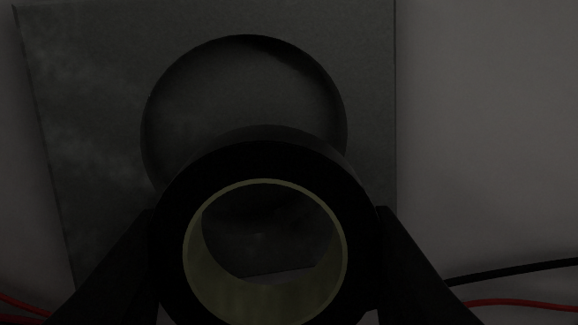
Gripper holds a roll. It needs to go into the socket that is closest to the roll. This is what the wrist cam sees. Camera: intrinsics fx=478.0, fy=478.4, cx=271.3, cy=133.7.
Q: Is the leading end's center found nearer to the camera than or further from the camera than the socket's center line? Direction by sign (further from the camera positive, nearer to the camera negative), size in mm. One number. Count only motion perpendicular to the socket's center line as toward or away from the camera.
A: +21.4

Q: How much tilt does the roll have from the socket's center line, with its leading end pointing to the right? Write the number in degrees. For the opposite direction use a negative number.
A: +8

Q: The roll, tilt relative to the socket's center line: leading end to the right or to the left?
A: Right

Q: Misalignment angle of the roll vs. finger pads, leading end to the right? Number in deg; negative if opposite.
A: 0

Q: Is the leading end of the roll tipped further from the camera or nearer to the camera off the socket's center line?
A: Further

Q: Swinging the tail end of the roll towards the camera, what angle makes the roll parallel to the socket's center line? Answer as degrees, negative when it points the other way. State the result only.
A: -7

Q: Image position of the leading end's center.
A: (267, 224)

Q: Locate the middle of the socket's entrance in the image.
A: (247, 140)

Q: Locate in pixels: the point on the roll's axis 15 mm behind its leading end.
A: (265, 247)

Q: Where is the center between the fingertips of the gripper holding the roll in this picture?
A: (266, 221)

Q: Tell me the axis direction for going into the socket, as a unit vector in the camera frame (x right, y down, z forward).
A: [-0.15, -0.27, 0.95]

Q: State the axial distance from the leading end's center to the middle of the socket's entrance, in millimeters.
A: 12.5

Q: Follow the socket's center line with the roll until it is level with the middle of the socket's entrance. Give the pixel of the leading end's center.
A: (261, 205)

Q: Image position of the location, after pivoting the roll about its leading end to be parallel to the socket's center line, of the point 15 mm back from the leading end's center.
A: (275, 250)

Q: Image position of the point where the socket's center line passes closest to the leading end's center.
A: (252, 153)
